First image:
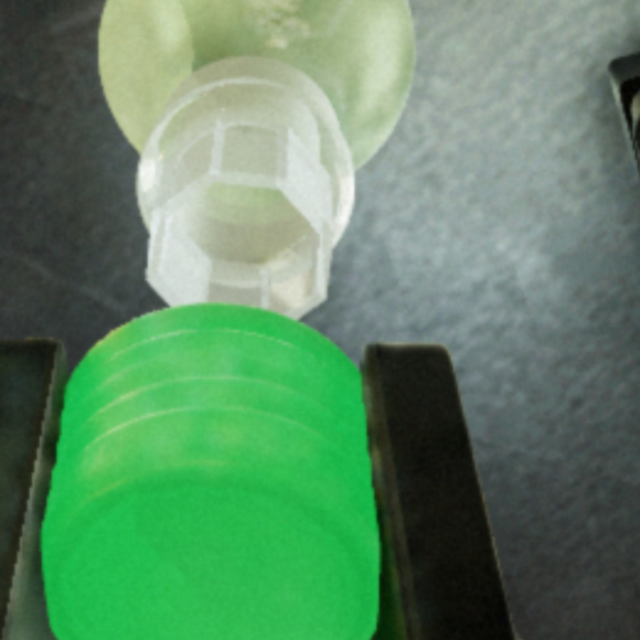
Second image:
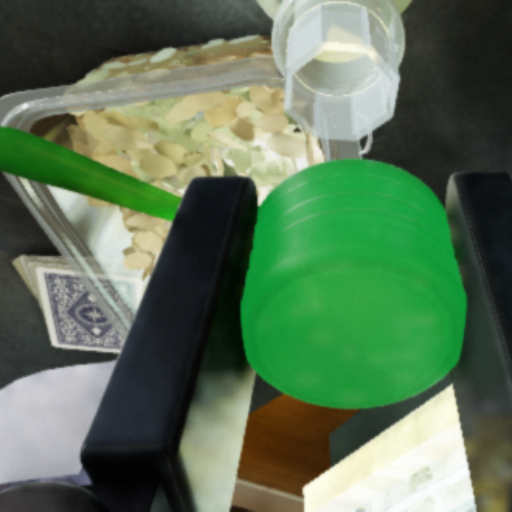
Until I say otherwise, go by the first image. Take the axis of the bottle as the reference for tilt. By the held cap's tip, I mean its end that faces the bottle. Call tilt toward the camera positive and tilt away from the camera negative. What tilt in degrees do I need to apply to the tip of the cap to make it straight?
-9°

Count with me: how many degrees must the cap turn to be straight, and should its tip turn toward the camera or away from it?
9 degrees, away from the camera.

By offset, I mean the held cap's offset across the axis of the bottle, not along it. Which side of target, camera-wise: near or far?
Near.

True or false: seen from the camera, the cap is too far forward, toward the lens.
True

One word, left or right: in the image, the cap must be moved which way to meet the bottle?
right
